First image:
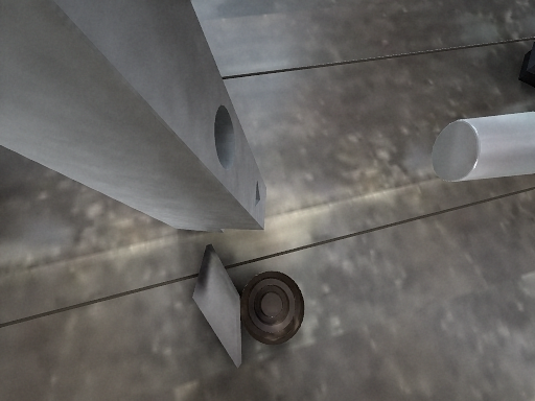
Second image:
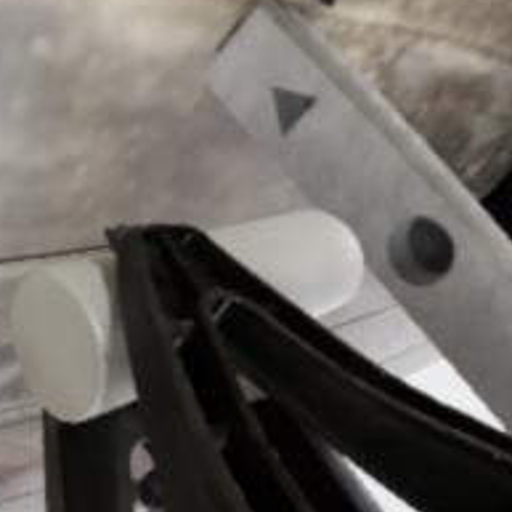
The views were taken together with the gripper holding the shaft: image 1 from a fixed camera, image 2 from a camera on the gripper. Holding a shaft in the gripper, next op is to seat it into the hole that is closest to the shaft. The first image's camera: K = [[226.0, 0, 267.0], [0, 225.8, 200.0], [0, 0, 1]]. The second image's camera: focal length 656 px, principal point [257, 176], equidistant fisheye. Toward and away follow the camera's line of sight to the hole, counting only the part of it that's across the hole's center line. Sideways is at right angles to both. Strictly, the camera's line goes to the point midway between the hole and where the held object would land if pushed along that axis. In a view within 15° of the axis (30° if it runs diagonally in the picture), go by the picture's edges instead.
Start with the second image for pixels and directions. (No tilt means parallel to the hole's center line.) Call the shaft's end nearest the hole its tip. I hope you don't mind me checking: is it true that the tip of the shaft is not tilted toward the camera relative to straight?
No
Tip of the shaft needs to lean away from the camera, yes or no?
Yes
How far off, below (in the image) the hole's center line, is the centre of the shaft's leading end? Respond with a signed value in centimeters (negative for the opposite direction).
-0.72
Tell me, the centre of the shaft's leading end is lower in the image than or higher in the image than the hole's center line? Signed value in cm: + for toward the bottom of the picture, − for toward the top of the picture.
-0.72
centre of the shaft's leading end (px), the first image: [451, 152]
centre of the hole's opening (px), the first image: [226, 139]
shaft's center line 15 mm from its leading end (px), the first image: [501, 148]
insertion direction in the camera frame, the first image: [-0.99, -0.01, 0.14]
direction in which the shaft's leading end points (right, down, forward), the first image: [-0.99, 0.07, 0.07]
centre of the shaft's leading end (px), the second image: [319, 258]
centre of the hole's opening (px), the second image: [419, 250]
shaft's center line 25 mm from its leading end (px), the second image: [248, 282]
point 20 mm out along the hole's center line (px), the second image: [402, 258]
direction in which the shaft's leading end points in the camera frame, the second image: [0.55, -0.05, 0.83]
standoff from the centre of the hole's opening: 7.34 cm
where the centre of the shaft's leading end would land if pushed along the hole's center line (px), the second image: [411, 228]
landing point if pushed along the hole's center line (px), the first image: [231, 155]
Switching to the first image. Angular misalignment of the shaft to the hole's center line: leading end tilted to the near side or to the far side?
near side
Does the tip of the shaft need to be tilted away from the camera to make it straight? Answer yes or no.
yes
